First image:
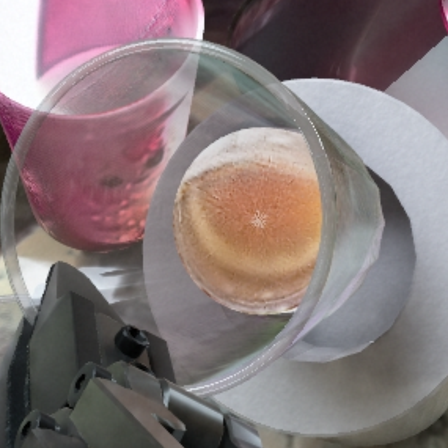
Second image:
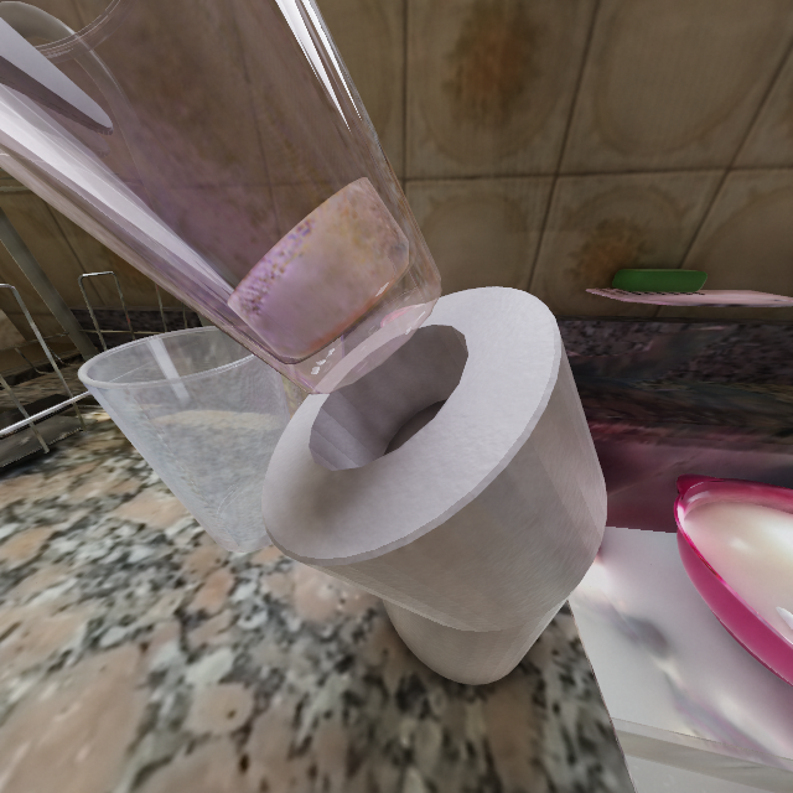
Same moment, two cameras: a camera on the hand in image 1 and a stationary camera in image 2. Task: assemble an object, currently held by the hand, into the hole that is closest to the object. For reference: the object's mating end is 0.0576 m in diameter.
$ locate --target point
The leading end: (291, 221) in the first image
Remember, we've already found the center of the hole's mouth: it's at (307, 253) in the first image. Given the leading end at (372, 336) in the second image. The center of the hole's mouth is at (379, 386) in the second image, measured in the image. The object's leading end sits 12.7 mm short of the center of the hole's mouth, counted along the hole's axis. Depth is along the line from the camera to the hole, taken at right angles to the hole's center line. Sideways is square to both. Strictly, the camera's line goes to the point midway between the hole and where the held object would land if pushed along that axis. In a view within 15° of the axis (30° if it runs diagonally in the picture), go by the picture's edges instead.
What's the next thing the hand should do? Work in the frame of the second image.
Swing the object's tail end 2 deg toward the viewer, pivoting on its leading end. Move the object 8.0 mm to the left and 3.6 mm toward the viewer. Then guide it straight in.
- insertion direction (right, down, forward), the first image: [0.30, 0.13, 0.94]
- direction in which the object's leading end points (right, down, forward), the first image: [0.34, 0.11, 0.93]
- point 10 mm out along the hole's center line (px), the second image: (359, 363)
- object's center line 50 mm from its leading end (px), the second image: (222, 154)
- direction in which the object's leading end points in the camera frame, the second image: [0.59, 0.66, 0.47]
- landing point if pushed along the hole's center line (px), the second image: (395, 366)
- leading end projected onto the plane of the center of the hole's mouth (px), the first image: (301, 222)
